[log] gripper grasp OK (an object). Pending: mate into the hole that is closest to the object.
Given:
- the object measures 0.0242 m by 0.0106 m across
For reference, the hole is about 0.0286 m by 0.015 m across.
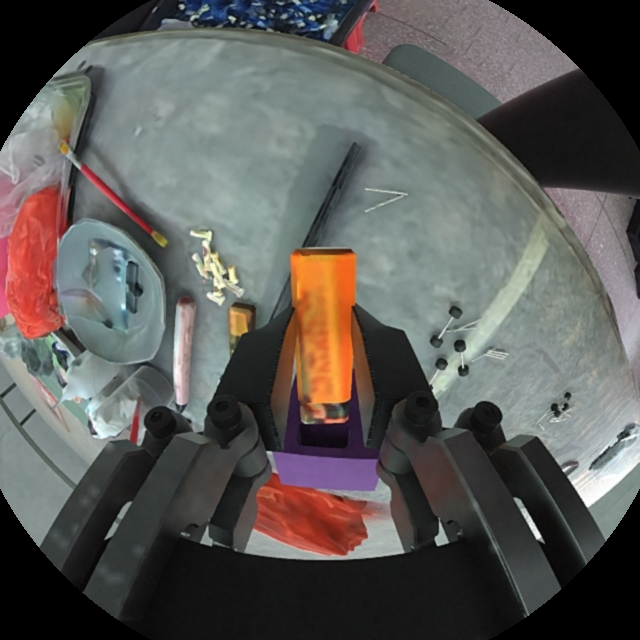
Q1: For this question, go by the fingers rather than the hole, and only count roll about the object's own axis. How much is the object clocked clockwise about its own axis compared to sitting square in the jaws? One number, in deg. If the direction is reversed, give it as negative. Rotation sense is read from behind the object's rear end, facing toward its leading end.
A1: -2
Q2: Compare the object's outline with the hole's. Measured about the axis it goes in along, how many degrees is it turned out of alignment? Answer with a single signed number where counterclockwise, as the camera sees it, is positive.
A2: +8 degrees
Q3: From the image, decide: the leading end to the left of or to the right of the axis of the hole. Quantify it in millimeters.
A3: 0.7 mm right
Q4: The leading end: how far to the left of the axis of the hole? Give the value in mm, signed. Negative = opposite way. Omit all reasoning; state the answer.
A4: -0.7
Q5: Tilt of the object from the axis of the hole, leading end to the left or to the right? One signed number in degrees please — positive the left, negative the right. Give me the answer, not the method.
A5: 0
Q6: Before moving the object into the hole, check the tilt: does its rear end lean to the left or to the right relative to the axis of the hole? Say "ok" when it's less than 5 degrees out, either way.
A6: ok
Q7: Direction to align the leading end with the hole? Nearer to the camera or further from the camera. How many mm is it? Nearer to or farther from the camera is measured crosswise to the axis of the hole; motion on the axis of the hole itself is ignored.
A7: 0.4 mm nearer
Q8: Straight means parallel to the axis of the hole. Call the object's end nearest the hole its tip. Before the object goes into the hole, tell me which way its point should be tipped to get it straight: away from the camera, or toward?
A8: Away
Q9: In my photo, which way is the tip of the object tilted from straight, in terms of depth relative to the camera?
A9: Toward the camera
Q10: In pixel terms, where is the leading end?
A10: (324, 419)
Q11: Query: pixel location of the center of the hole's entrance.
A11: (323, 436)
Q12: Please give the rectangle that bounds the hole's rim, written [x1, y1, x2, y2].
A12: [296, 423, 349, 448]
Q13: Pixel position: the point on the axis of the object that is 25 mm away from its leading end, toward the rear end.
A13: (324, 378)
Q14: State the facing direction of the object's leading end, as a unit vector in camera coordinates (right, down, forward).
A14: [0.01, 0.94, 0.35]
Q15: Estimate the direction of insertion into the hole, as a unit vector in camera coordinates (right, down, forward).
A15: [0.01, 0.90, 0.44]
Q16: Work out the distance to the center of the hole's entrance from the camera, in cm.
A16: 14.0 cm
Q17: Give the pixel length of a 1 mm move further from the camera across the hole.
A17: 1.4
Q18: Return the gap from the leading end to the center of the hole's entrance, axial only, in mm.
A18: 14.3
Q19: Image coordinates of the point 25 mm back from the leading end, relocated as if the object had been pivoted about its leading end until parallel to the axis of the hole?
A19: (324, 382)
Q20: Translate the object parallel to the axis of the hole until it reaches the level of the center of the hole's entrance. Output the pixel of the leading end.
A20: (324, 435)
